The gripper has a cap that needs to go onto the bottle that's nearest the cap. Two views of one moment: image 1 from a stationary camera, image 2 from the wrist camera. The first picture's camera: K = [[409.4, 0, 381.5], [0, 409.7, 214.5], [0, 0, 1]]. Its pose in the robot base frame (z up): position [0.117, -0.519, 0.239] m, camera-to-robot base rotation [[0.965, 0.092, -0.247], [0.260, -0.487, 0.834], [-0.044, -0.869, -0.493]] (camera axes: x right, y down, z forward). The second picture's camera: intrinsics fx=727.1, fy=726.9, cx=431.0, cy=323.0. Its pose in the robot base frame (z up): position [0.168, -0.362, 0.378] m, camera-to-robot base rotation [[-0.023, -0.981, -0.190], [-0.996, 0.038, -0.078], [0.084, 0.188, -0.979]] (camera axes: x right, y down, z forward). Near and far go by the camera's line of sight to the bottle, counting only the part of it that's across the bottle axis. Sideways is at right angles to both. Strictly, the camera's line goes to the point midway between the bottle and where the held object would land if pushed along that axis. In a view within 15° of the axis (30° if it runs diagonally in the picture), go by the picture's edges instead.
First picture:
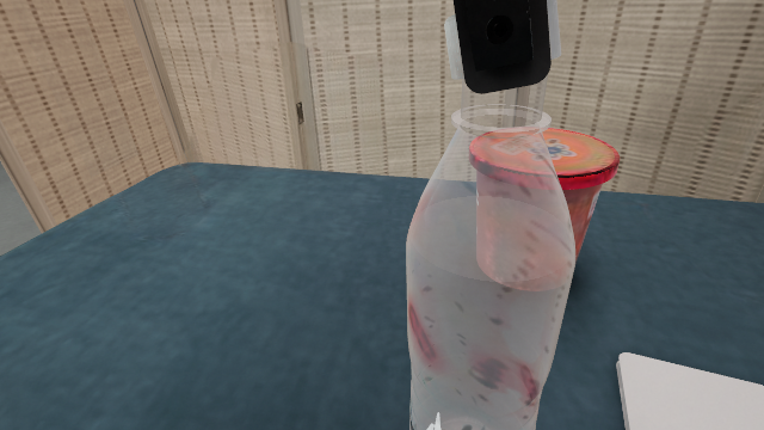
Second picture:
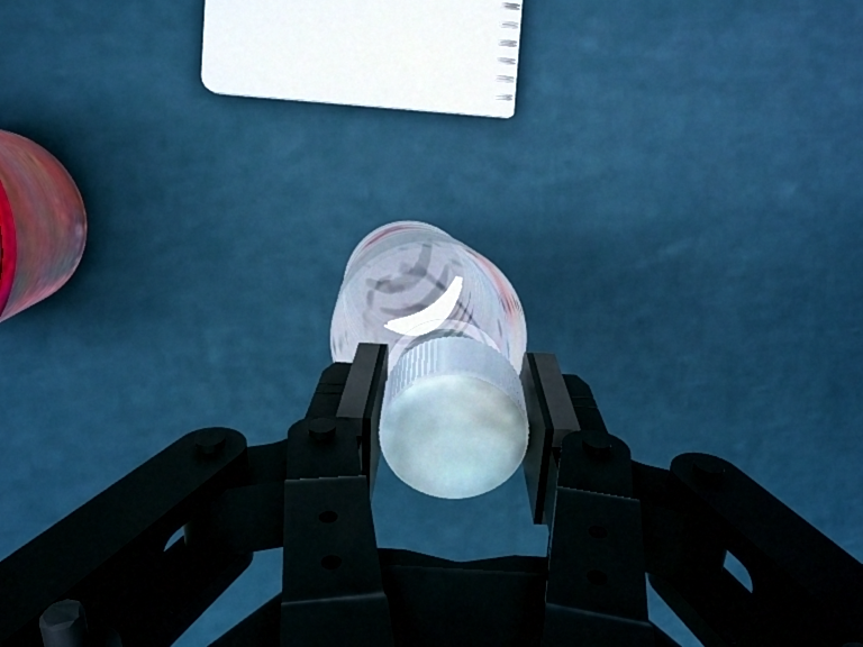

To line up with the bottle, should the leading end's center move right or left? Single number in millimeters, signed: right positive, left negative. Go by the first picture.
0.2
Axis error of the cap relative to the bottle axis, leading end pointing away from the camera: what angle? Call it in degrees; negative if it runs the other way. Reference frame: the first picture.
-6
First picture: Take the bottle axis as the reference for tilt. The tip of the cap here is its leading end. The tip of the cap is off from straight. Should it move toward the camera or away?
away
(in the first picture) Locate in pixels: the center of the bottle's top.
(500, 115)
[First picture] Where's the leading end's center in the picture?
(504, 67)
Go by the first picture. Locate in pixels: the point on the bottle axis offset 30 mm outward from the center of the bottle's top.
(510, 15)
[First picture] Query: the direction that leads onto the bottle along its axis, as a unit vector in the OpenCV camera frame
[0.04, 0.87, 0.49]
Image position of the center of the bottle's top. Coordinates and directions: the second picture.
(445, 381)
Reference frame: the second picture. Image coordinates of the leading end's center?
(453, 399)
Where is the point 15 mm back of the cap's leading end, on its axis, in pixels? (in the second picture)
(453, 432)
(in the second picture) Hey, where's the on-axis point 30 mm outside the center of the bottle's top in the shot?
(459, 418)
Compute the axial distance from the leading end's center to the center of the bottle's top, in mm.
15.3 mm
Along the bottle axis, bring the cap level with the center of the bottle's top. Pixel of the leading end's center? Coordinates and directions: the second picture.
(446, 381)
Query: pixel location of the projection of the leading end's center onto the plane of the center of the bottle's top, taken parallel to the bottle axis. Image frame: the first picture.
(499, 115)
